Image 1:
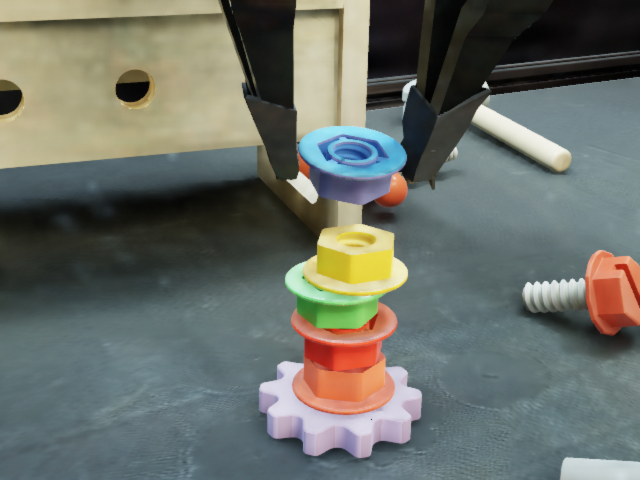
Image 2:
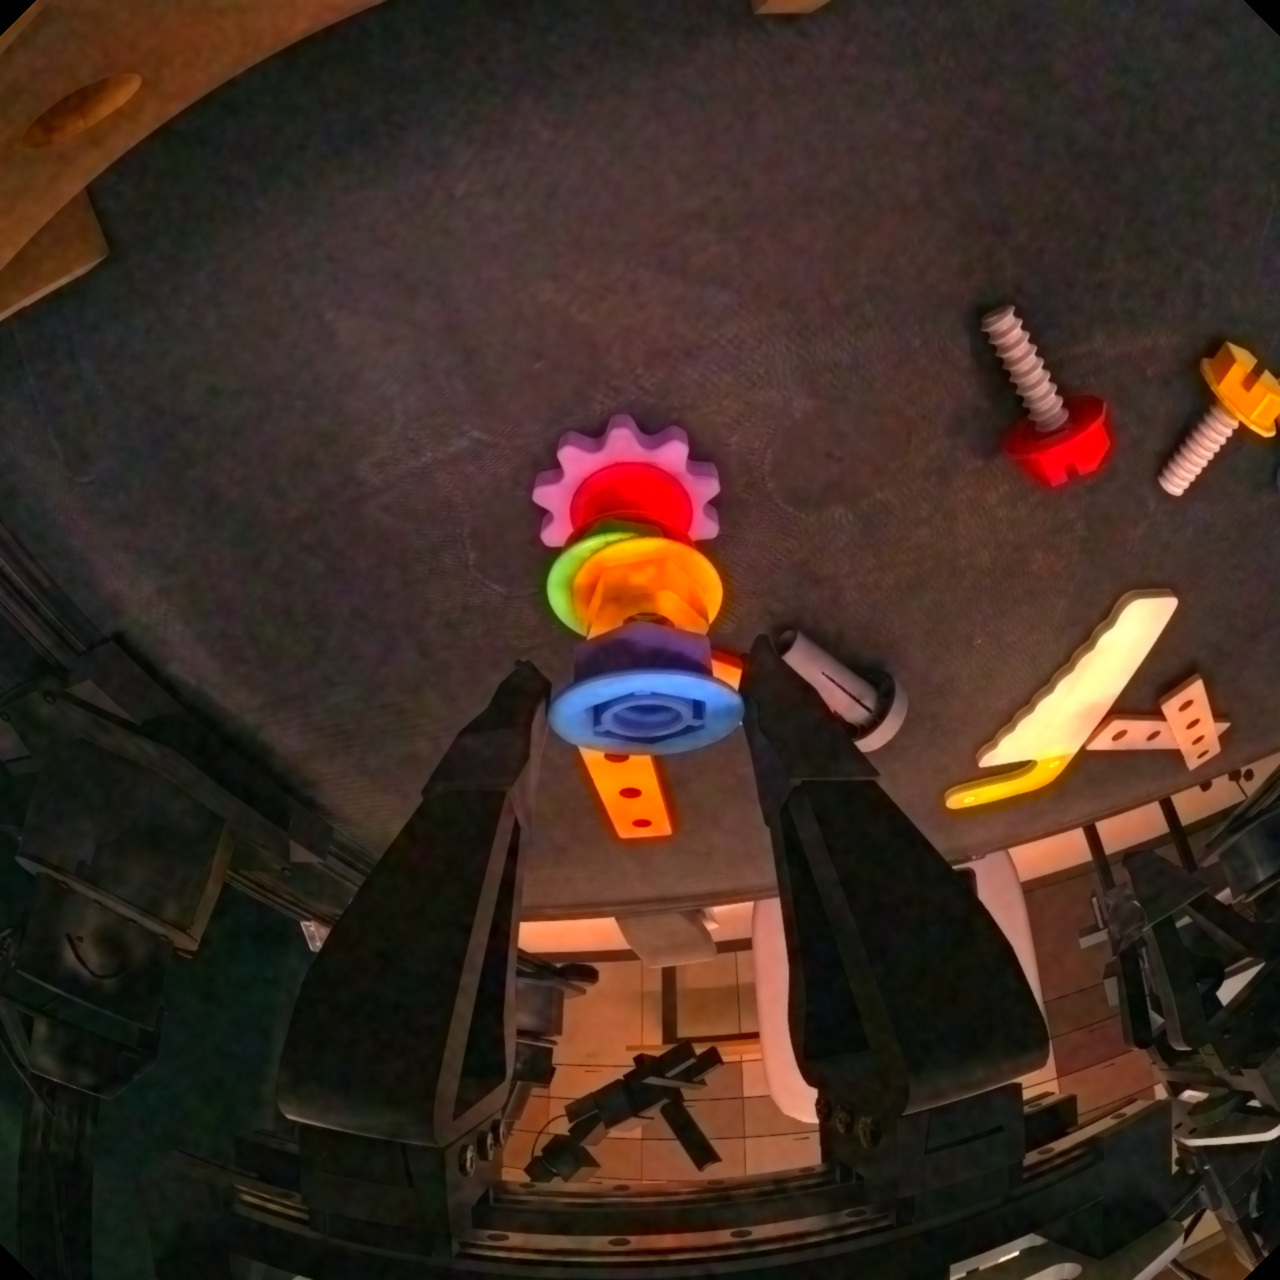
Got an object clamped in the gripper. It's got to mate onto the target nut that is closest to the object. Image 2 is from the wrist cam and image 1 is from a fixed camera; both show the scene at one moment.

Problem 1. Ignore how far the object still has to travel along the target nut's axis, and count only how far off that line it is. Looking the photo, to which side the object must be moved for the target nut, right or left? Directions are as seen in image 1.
Right

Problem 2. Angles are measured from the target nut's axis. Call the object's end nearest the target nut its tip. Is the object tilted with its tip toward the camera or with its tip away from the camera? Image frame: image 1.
It's tilted 10° with its tip away from the camera.

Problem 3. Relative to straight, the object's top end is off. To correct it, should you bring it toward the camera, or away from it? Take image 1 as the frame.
away

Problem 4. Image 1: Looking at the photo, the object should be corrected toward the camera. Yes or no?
Yes

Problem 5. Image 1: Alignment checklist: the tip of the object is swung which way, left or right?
left

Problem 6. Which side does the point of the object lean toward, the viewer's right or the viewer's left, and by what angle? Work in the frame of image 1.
The viewer's left, 4°
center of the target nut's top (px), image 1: (356, 238)
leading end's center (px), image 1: (348, 184)
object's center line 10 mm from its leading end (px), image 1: (352, 156)
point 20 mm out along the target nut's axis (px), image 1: (358, 179)
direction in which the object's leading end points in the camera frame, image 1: [-0.09, 0.84, 0.54]
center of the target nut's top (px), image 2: (647, 634)
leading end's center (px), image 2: (644, 659)
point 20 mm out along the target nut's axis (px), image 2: (647, 710)
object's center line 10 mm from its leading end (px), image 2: (646, 708)
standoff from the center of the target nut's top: 0.0153 m
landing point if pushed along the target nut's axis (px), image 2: (643, 602)
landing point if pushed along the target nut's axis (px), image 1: (347, 227)

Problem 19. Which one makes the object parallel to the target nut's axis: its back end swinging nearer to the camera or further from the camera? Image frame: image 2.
nearer

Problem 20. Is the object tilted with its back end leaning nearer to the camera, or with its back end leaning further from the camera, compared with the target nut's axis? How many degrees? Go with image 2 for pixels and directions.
further, 11 deg
